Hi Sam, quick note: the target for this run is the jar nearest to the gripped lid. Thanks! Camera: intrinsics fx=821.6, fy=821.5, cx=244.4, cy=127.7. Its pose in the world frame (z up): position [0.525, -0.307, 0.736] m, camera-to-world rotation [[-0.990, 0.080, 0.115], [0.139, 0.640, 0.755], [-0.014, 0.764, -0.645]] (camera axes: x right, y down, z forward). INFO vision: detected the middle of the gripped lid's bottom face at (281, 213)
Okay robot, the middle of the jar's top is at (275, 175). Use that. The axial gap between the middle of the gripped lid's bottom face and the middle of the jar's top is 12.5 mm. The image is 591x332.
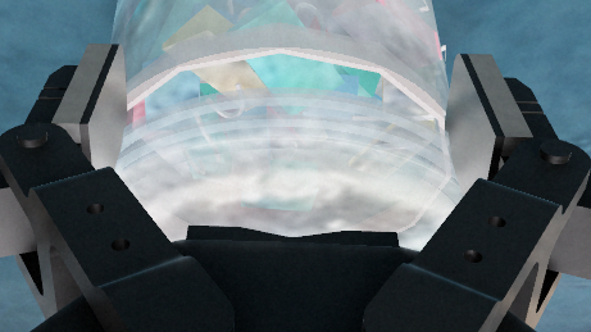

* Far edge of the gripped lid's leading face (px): (282, 298)
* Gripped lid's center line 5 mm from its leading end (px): (281, 230)
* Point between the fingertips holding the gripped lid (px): (286, 84)
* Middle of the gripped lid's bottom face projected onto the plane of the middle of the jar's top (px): (280, 174)

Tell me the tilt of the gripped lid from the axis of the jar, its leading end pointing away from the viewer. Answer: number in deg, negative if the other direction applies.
-3

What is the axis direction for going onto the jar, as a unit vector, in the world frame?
[0.00, 0.00, -1.00]

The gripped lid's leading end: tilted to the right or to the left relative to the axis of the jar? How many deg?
1° right

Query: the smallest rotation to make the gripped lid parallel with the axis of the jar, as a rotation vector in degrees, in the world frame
[3, -1, 0]

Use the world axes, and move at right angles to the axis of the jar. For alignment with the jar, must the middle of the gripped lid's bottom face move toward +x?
Yes

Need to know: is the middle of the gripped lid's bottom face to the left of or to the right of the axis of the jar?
Right

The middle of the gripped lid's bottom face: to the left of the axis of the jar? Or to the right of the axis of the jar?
Right

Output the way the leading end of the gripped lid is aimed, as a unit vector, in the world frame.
[-0.02, -0.06, -1.00]
